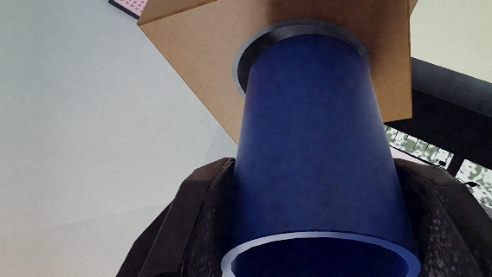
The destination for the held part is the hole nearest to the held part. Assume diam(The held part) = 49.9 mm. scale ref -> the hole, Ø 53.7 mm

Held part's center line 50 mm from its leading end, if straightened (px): (312, 200)
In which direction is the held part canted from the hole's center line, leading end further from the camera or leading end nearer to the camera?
Further
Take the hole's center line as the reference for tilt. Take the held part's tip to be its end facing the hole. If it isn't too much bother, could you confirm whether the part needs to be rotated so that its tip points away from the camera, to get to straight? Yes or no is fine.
No
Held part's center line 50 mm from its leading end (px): (313, 191)
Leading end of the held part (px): (307, 86)
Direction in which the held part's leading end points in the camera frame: [0.04, -0.72, 0.69]
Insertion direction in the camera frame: [0.04, -0.80, 0.60]
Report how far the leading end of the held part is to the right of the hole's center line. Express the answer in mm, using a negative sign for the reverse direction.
3.2
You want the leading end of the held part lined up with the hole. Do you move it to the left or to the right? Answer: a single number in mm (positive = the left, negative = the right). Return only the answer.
3.2
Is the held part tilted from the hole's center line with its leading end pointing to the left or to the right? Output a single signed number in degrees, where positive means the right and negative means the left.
0
